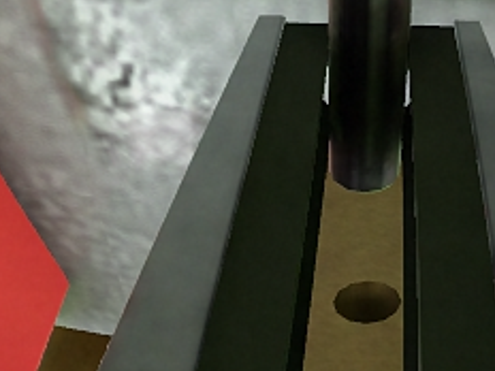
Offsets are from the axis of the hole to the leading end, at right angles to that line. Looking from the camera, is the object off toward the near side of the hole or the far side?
Far side
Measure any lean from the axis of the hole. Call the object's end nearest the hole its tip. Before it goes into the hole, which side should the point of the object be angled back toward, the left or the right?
It should be angled back toward the right.
